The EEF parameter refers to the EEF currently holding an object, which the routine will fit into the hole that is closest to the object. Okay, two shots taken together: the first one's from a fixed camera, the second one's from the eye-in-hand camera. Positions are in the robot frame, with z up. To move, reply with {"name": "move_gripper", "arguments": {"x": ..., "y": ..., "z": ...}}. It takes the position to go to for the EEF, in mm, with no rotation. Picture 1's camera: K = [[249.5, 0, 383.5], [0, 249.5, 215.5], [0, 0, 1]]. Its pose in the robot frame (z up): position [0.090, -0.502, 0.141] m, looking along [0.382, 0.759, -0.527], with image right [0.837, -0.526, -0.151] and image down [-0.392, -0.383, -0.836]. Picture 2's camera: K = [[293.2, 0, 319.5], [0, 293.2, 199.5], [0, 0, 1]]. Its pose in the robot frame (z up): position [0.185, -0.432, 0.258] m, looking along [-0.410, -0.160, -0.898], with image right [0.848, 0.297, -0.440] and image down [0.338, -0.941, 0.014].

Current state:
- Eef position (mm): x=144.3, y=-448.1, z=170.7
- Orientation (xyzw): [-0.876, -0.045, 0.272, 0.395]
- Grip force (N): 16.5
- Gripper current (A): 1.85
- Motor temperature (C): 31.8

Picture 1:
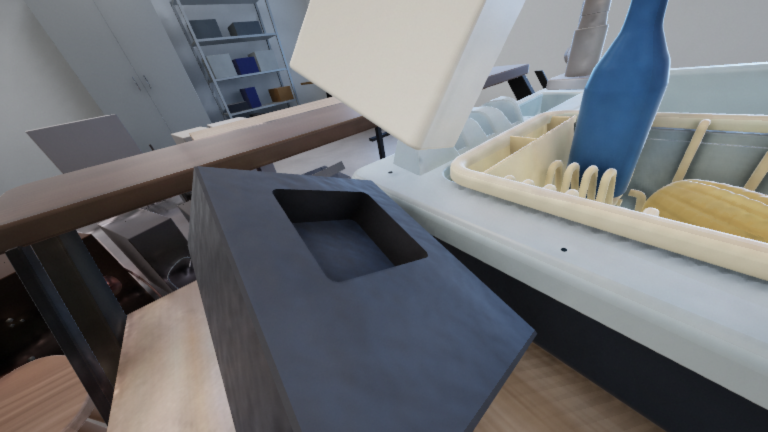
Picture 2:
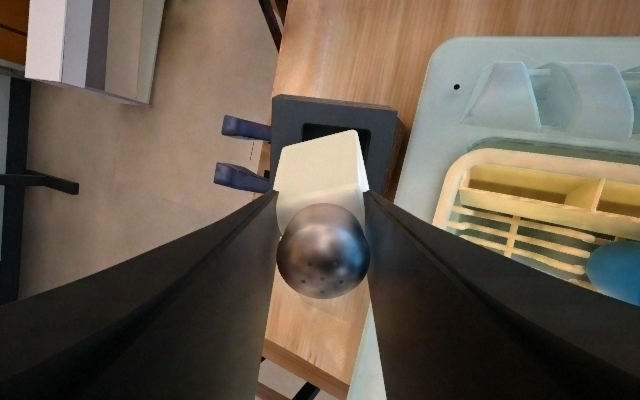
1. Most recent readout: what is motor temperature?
31.8 C

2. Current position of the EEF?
x=144.3, y=-448.1, z=170.7
